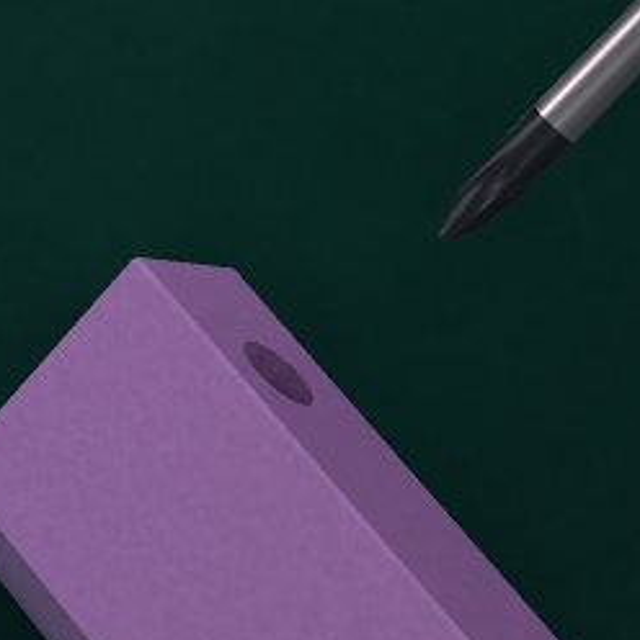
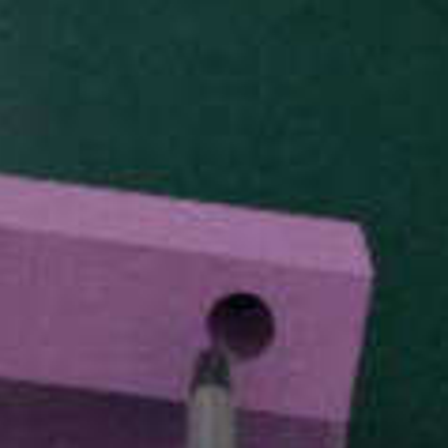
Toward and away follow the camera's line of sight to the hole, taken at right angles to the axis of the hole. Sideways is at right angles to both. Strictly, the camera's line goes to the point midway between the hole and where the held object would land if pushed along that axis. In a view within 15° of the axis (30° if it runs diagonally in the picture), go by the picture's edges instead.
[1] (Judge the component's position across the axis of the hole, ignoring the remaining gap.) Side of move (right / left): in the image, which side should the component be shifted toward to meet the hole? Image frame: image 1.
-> Left
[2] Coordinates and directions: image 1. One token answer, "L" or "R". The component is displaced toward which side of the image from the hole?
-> R
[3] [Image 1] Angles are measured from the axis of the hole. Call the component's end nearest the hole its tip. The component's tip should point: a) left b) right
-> b
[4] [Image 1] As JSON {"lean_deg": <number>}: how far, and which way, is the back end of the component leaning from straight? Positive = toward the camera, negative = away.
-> {"lean_deg": -7}
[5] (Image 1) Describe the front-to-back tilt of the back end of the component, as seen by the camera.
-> Leaning away from the camera
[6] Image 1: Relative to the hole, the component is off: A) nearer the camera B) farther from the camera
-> A
